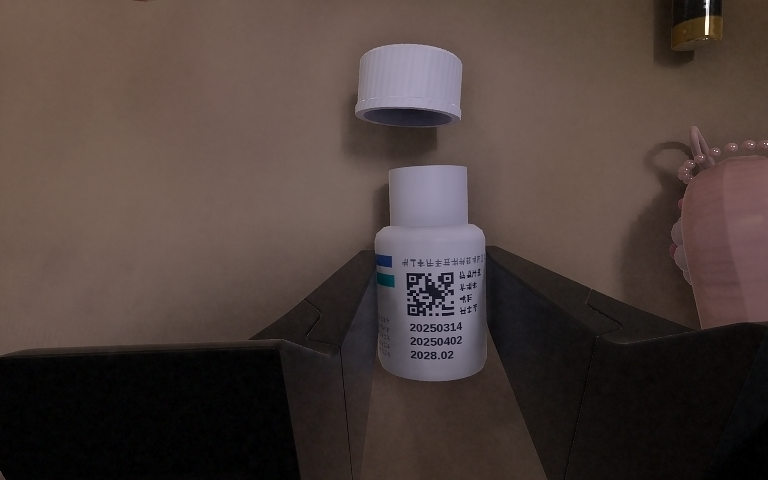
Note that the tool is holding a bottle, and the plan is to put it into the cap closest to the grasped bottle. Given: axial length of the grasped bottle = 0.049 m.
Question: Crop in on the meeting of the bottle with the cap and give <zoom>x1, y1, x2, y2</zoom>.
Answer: <zoom>270, 0, 640, 370</zoom>
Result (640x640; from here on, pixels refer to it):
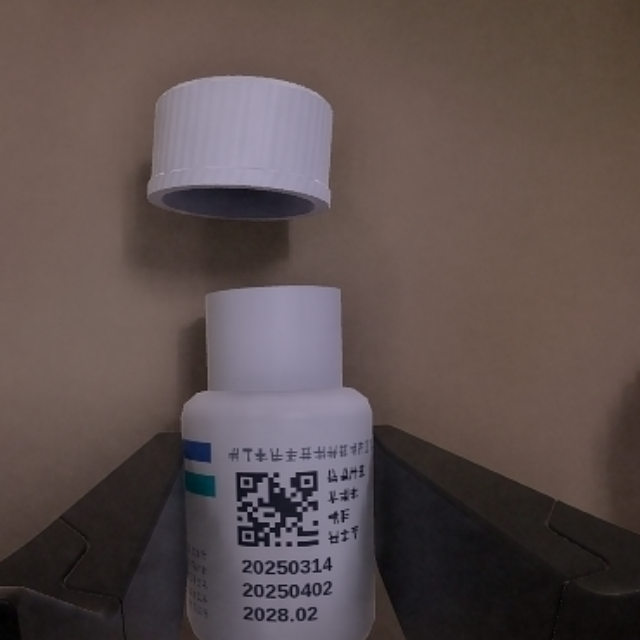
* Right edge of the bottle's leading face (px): (340, 290)
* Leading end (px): (272, 293)
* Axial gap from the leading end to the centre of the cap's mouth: 11.5 mm
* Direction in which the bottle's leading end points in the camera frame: [-0.03, -1.00, -0.07]
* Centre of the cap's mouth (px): (237, 204)
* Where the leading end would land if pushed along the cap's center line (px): (277, 210)
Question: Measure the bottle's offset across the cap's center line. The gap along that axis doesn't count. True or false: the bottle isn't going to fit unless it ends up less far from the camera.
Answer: True
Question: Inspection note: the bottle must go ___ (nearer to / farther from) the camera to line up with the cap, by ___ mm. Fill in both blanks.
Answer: Nearer to, 2.8 mm
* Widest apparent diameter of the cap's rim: 155 px
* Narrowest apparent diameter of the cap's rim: 30 px
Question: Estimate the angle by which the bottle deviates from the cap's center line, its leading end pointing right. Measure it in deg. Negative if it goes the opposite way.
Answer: -5.2
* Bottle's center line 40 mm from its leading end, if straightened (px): (253, 568)
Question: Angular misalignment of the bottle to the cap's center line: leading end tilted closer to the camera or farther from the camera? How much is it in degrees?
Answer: Farther, 1.5°
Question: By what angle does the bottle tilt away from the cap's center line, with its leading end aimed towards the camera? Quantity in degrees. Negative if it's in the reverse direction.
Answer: -1.5
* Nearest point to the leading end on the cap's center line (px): (232, 289)
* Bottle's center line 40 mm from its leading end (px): (279, 571)
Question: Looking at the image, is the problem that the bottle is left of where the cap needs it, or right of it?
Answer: It's right of it.
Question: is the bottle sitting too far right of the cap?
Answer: yes
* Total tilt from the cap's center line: 5.4°
